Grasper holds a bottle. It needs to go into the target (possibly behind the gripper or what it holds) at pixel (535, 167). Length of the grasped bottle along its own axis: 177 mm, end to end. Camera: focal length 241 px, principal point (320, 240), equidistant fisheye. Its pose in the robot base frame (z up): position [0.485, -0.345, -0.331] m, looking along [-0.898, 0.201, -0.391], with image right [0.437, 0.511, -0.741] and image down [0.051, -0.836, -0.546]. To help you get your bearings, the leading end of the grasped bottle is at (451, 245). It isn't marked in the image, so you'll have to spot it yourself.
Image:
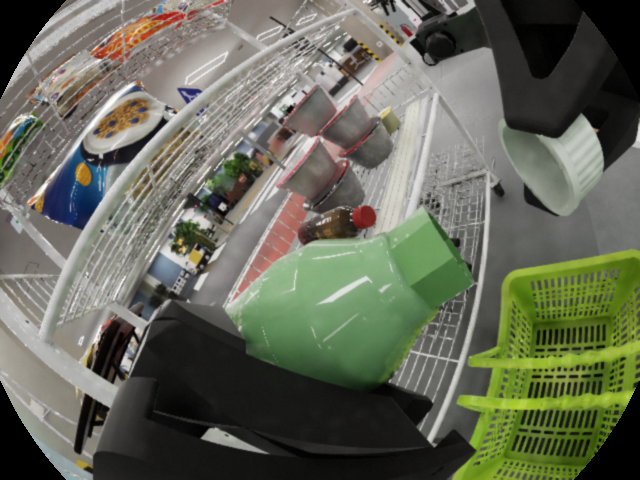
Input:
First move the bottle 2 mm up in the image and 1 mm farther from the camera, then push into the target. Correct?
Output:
Yes. It's already straight, so go ahead.

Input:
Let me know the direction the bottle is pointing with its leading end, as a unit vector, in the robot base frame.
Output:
[0.69, 0.72, 0.01]

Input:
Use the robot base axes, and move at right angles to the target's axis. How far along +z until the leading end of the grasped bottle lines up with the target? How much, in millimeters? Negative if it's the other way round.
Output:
+1

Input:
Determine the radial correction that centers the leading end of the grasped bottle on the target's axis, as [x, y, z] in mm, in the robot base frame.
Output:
[-1.5, 1.4, 0.6]
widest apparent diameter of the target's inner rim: 102 px
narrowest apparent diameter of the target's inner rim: 37 px
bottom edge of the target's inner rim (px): (564, 209)
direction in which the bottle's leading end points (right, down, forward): [0.66, -0.58, -0.48]
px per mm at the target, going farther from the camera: 1.3
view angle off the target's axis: 66.1 degrees

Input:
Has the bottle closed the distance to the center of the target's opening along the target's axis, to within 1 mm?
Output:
no
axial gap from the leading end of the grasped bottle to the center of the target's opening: 34 mm
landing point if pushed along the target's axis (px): (540, 171)
